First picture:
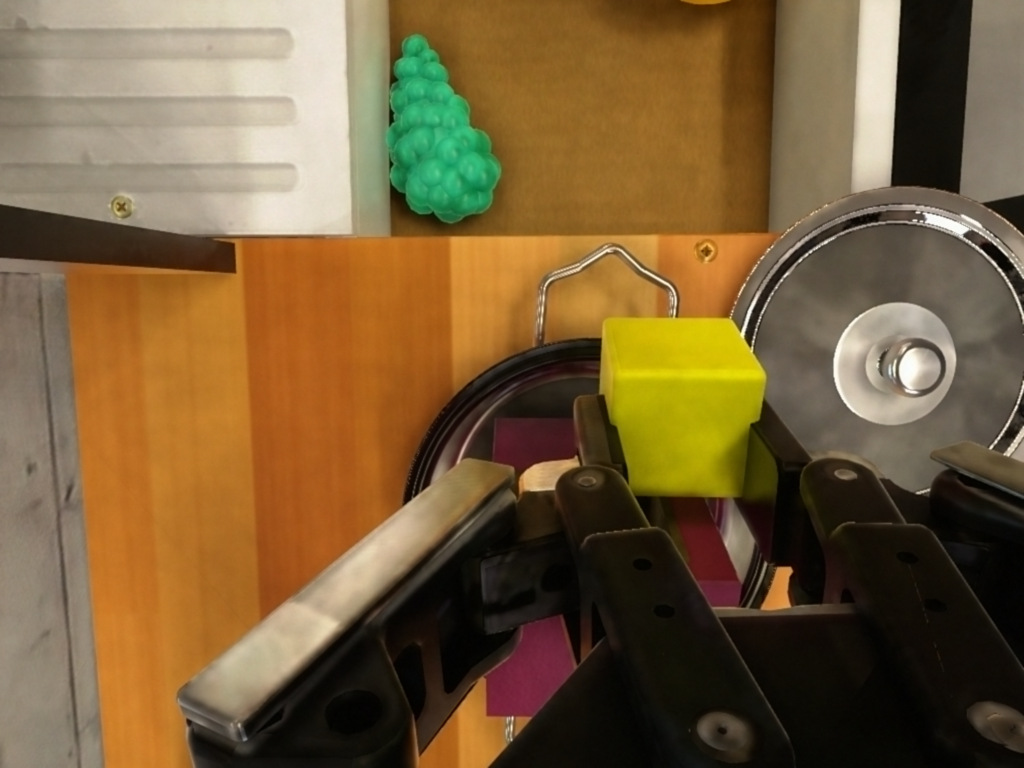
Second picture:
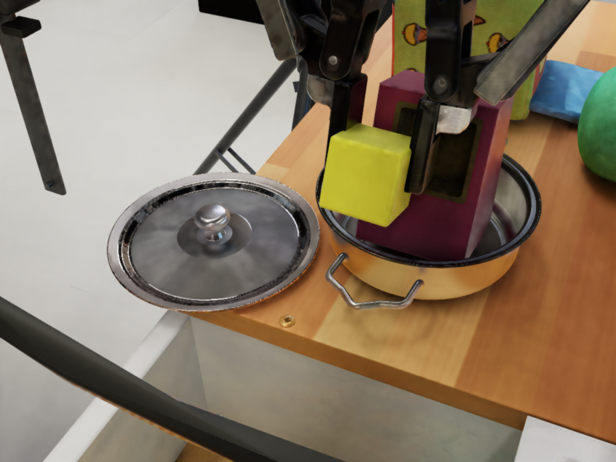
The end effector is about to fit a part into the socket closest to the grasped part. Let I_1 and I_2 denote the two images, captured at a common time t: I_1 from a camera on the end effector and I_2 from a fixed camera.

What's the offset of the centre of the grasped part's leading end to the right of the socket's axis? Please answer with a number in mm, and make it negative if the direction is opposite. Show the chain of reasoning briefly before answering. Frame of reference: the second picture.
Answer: Leading end at (382, 164), socket at (431, 152)
Gap along the axis ≈ 9.1 mm
Pushed straight in, it lands at (389, 158)
Its miss has a component of 41.2 px to the left
Scale that way ≈ 2.33 px/mm
Offset = 41.2 / 2.33 = 17.7 mm
Answer: -17.7
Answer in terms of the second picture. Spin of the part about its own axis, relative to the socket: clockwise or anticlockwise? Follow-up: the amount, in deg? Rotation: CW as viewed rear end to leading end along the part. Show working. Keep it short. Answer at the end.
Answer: Across its leading end, its midline runs from (349, 155) to (416, 174)
Matched to the socket, that would run from (349, 156) to (416, 173)
So it's rolled about 2° clockwise
Answer: 2 deg clockwise
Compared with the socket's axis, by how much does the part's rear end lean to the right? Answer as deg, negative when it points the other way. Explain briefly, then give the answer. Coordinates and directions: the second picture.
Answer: Leading end at (382, 164)
20 mm back along its center line: (366, 176)
If it were straight, that would be at (365, 178)
The difference has a component of 0.9 px to the right
At about 2.45 px/mm, that's 0.9 / 2.45 = 0.4 mm
Its rear end leans asin(0.4 / 20) = 1° that way, so its leading end points to the left
Answer: 1
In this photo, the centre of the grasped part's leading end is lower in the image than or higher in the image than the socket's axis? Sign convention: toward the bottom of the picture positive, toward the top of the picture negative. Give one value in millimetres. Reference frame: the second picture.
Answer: 4.9
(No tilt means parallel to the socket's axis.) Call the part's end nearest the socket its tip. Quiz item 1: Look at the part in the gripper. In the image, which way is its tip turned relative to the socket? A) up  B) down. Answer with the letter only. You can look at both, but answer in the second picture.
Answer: B
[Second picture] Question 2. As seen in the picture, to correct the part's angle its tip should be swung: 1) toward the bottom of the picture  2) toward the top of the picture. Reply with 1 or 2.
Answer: 2
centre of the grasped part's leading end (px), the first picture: (666, 461)
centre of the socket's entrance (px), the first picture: (592, 512)
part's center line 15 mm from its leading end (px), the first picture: (672, 402)
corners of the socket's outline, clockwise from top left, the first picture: (519, 474), (652, 475), (678, 558), (520, 556)
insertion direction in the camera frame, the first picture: [-0.01, 0.92, 0.40]
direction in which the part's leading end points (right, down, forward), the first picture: [0.01, 0.90, 0.45]
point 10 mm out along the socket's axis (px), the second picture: (424, 159)
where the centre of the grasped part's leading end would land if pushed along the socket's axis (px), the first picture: (663, 496)
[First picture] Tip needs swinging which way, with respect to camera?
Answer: Toward the camera.
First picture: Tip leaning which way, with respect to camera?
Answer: Away from the camera.
